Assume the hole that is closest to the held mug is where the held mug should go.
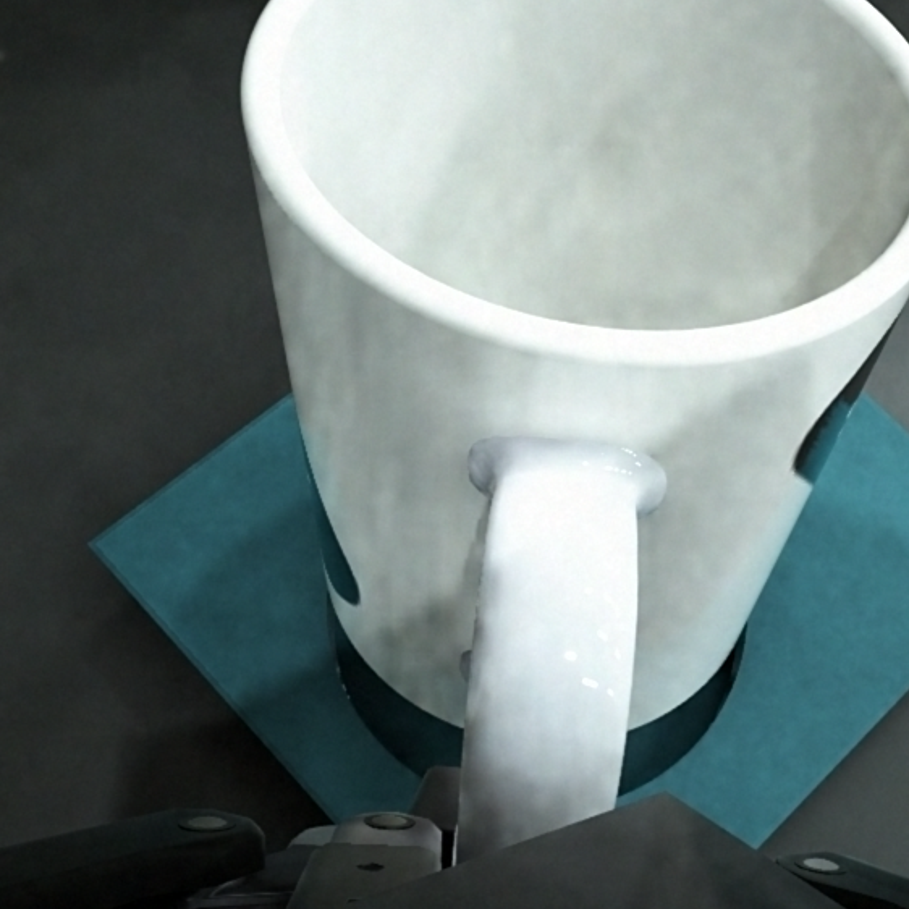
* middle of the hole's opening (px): (540, 599)
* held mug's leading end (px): (543, 546)
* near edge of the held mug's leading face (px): (523, 745)
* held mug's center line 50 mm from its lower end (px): (566, 381)
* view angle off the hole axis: 18°
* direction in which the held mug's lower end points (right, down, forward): [-0.12, 0.53, 0.84]
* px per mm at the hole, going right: 4.9
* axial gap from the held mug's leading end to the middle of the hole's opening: 1.1 cm
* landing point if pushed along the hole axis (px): (541, 566)
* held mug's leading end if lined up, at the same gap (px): (542, 580)

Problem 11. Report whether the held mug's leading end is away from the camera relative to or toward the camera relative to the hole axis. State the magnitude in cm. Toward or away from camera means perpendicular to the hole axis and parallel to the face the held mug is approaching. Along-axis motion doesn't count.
away, 0.7 cm

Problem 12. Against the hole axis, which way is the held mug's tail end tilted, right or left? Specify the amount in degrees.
right, 1°

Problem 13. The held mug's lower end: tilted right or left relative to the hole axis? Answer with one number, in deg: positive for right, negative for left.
-1

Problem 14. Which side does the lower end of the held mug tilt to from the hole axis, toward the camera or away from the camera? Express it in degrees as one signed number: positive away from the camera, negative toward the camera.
-12
